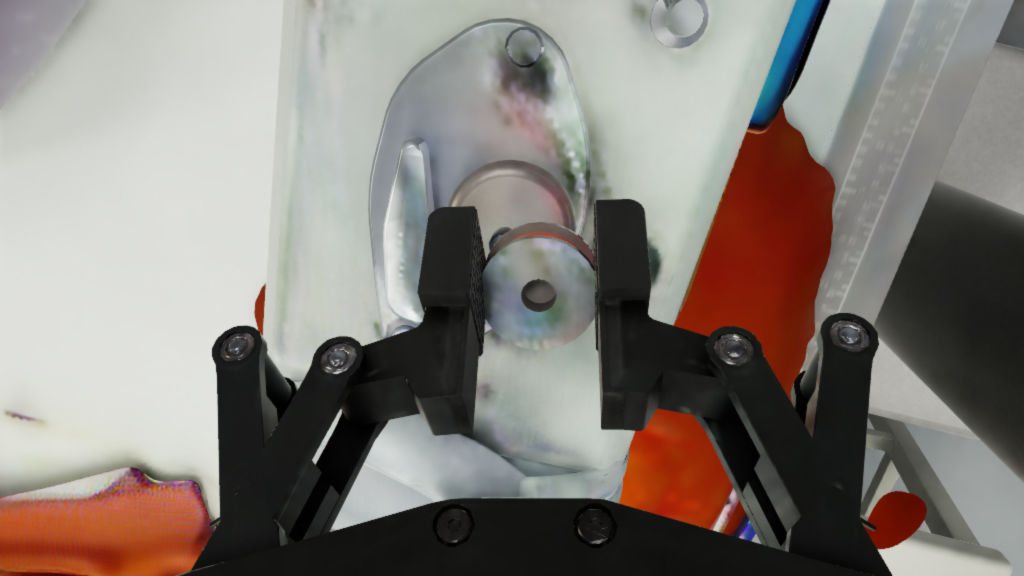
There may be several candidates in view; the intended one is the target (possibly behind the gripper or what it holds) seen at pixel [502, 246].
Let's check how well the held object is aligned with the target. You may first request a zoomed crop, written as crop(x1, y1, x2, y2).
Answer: crop(430, 180, 640, 390)
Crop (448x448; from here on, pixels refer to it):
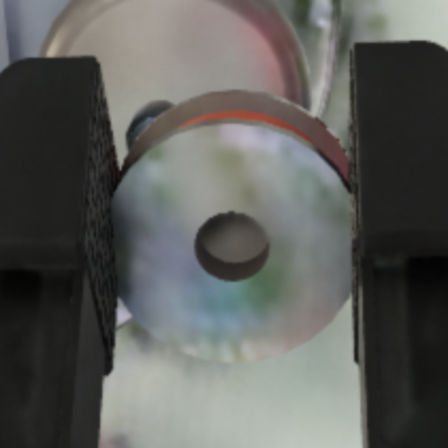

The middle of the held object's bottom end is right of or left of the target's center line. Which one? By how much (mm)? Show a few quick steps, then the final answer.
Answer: Leading end at [237, 208], target at [154, 142]
Gap along the axis ≈ 8.2 mm
Pushed straight on, it lands at [241, 178]
Its miss has a component of 93.2 px right
Scale that way ≈ 10.97 px/mm
Offset = 93.2 / 10.97 = 8.5 mm
=> 8.5 mm right

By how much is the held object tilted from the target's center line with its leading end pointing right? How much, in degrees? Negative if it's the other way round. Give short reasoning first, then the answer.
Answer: Leading end at [237, 208]
10 mm back along its center line: [231, 254]
If it were straight, that would be at [231, 249]
The difference has a component of 1.5 px right
At about 12.52 px/mm, that's 1.5 / 12.52 = 0.1 mm
Its back end leans asin(0.1 / 10) = 1° that way, so its leading end points left
=> -1

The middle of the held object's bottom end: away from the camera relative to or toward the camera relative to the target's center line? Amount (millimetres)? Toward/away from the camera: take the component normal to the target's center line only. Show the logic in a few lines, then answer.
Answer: Leading end at [237, 208], target at [154, 142]
Gap along the axis ≈ 8.2 mm
Pushed straight on, it lands at [241, 178]
Its miss has a component of 15.0 px away from the camera
Scale that way ≈ 10.46 px/mm
Offset = 15.0 / 10.46 = 1.4 mm
=> 1.4 mm away

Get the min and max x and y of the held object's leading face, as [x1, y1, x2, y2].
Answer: [116, 89, 361, 319]
